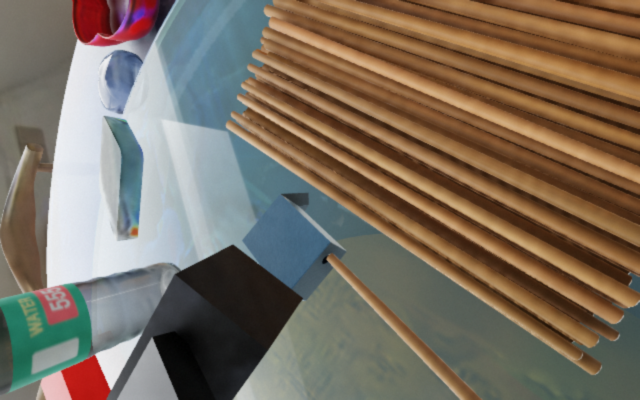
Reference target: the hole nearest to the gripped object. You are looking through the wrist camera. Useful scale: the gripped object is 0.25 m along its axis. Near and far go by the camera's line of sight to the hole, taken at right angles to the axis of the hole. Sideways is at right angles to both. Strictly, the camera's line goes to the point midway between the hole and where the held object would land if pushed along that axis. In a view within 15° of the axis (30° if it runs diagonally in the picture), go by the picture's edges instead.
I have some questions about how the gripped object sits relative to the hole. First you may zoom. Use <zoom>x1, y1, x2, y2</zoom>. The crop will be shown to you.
<zoom>280, 210, 380, 310</zoom>
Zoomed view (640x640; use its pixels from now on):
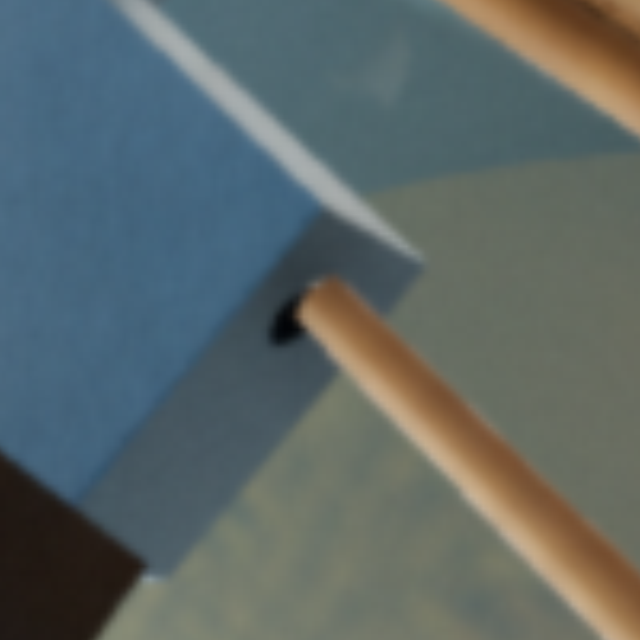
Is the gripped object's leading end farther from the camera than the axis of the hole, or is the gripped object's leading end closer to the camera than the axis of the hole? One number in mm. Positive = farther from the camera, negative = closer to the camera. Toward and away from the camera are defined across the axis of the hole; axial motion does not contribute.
-4
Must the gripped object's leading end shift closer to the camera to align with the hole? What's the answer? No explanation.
no
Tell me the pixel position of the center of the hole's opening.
(297, 317)
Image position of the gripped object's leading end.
(313, 293)
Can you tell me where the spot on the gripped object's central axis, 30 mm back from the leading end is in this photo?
(554, 536)
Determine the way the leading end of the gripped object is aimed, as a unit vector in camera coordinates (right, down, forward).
[-0.64, -0.57, 0.51]
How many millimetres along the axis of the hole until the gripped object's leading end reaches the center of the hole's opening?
2 mm
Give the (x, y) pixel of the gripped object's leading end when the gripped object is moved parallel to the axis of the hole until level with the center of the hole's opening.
(300, 280)
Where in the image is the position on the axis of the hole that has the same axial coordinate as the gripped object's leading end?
(309, 330)
